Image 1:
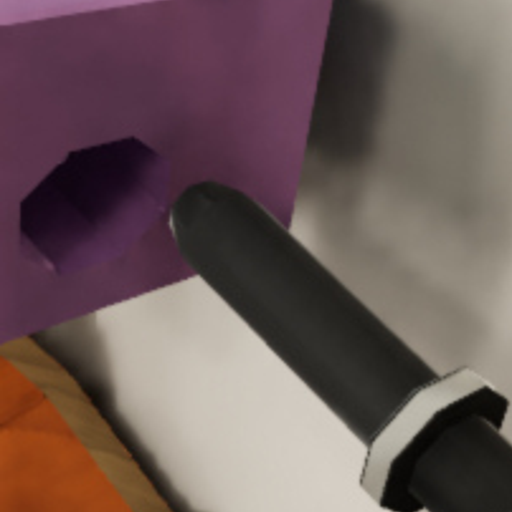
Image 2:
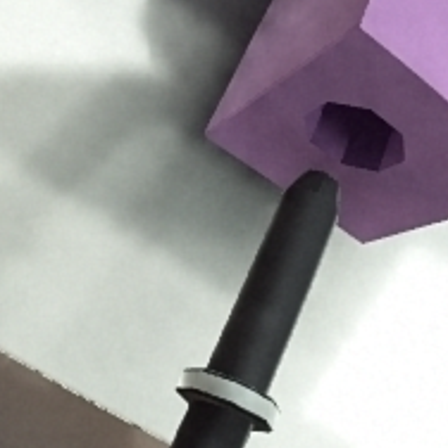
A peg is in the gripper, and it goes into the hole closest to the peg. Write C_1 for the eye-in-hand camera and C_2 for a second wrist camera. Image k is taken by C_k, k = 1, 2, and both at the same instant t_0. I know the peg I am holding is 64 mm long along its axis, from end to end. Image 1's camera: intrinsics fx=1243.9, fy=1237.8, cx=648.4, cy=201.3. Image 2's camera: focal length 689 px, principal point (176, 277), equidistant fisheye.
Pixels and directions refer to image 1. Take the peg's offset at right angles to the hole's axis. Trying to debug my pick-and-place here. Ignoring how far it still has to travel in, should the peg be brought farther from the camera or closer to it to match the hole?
Closer
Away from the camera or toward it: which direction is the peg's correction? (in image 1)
Toward the camera.
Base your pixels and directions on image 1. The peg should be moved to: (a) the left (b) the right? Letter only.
a
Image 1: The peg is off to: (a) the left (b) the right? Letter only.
b
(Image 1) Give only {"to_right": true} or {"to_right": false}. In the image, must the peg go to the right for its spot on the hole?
{"to_right": false}
